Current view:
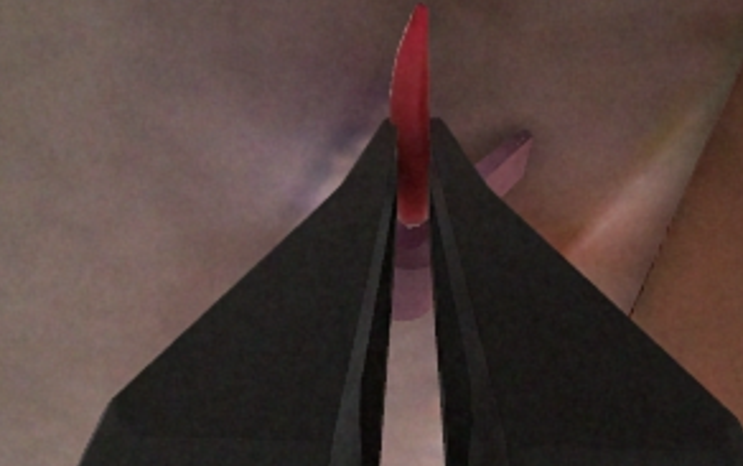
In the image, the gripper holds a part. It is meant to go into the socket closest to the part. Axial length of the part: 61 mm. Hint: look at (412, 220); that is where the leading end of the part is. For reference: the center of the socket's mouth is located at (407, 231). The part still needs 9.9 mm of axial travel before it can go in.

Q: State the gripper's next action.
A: Tilt the part's back end 6° right and 4° farther from the camera, pivoting on its leading end. Shift the part 0.0009 m left and 0.0050 m farther from the camera. Then slide it straight in.
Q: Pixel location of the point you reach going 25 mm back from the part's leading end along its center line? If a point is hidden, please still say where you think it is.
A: (412, 143)
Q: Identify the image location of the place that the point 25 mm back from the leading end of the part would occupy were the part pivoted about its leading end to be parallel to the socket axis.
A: (424, 140)
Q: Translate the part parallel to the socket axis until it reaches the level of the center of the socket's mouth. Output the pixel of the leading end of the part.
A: (407, 248)
